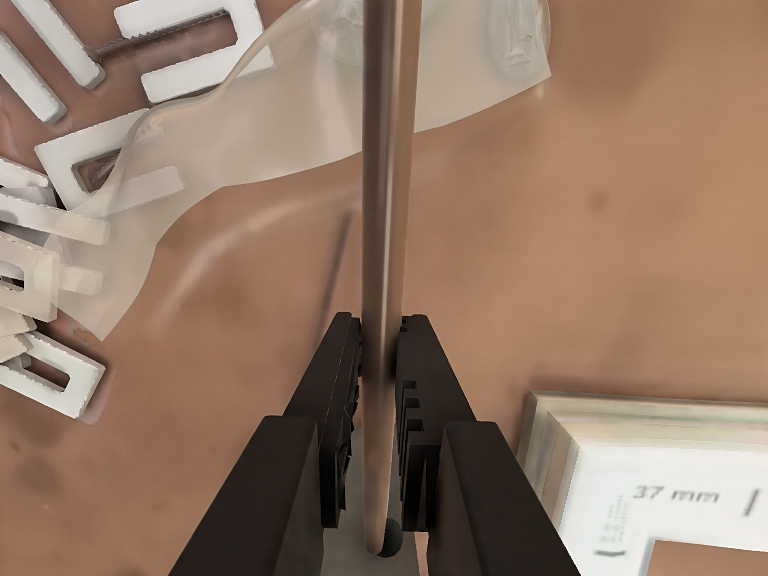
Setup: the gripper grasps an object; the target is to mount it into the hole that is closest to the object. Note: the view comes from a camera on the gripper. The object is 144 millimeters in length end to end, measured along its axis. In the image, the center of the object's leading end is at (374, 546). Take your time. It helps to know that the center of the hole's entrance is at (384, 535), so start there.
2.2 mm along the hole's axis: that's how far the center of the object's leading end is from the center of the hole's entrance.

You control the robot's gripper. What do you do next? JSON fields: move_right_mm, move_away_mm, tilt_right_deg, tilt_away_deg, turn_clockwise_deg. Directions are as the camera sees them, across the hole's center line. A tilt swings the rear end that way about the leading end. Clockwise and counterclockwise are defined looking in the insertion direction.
{"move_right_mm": 3.1, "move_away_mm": 5.2, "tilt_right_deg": 1, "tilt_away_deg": 7, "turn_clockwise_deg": 0}
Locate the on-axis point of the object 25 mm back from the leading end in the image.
(375, 492)
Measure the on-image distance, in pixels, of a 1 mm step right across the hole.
2.9
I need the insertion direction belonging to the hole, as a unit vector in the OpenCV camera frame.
[-0.05, 0.97, 0.23]
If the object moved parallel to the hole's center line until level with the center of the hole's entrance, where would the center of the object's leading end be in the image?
(373, 551)
